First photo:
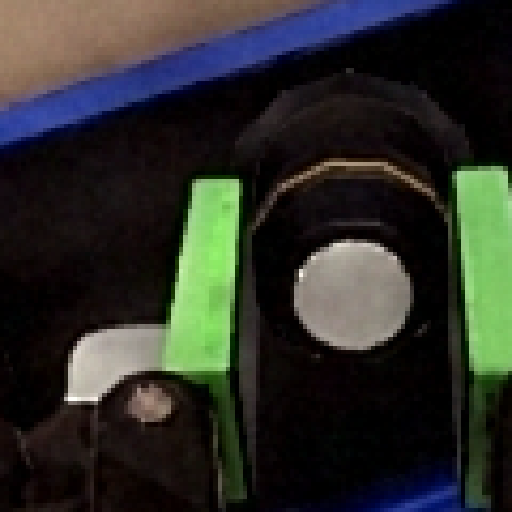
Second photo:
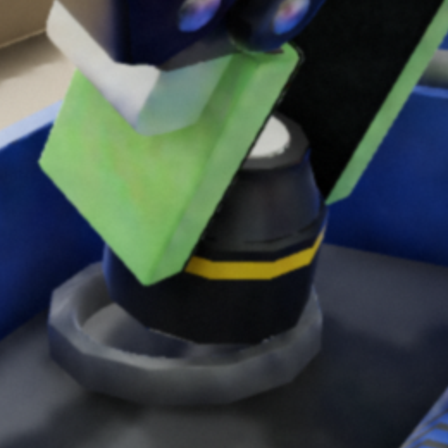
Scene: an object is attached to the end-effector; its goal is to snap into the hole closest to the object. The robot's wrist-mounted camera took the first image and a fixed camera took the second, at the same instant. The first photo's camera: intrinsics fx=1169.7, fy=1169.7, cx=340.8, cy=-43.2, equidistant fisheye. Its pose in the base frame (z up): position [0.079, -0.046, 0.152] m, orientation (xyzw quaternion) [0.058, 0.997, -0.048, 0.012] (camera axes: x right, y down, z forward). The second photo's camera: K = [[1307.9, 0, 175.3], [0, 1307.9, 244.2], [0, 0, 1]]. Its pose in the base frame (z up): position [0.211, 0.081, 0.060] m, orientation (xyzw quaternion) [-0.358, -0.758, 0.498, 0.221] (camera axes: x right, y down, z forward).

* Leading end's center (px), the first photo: (353, 231)
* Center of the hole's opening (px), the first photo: (353, 200)
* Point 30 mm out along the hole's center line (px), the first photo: (349, 226)
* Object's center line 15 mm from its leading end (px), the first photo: (353, 268)
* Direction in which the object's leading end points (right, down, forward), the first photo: [0.01, -0.11, 0.99]
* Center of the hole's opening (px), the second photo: (183, 301)
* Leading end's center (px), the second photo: (204, 287)
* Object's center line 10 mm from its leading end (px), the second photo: (215, 226)
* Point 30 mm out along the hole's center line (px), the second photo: (179, 99)
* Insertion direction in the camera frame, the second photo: [0.02, 0.91, 0.41]
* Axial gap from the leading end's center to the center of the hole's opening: 3.7 mm
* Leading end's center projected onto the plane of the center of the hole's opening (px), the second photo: (205, 311)
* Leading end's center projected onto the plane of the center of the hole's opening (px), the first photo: (354, 228)

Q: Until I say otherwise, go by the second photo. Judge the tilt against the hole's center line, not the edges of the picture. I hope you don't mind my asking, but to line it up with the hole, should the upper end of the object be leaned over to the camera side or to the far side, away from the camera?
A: Far side

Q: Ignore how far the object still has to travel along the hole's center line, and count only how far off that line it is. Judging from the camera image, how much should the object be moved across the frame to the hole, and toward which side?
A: 3.0 mm toward the left

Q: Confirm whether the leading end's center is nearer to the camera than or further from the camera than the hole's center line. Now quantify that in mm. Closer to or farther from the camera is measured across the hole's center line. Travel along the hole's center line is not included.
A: 3.1 mm nearer

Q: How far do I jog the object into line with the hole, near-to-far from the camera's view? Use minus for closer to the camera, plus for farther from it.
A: +3.1 mm

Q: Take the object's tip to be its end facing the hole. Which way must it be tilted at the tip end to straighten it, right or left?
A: right

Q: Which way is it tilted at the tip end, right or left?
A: left

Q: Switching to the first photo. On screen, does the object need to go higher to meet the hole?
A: Yes
